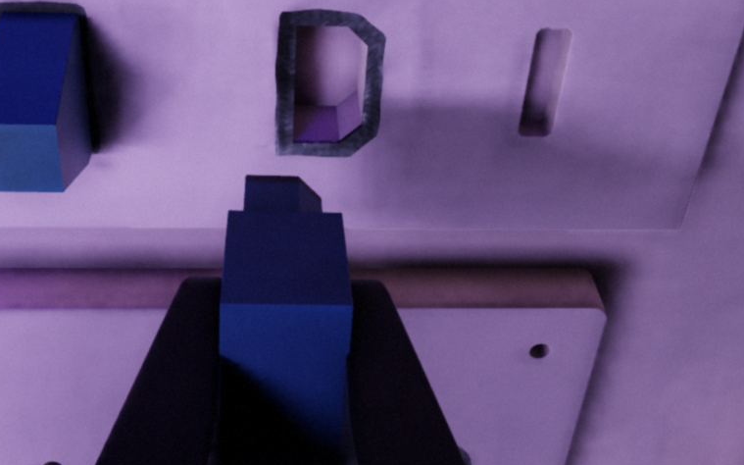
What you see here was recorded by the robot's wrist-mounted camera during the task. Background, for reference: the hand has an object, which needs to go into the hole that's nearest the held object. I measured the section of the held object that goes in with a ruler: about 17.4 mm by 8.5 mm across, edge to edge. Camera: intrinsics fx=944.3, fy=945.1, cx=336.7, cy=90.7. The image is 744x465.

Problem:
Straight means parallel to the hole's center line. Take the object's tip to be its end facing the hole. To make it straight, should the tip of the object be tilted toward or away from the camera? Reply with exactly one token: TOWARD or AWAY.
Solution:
TOWARD

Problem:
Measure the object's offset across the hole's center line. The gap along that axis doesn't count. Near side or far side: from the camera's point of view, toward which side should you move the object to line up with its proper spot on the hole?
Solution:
Near side

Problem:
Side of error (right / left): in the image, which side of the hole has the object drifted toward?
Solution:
Left

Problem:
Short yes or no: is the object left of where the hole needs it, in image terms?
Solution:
Yes
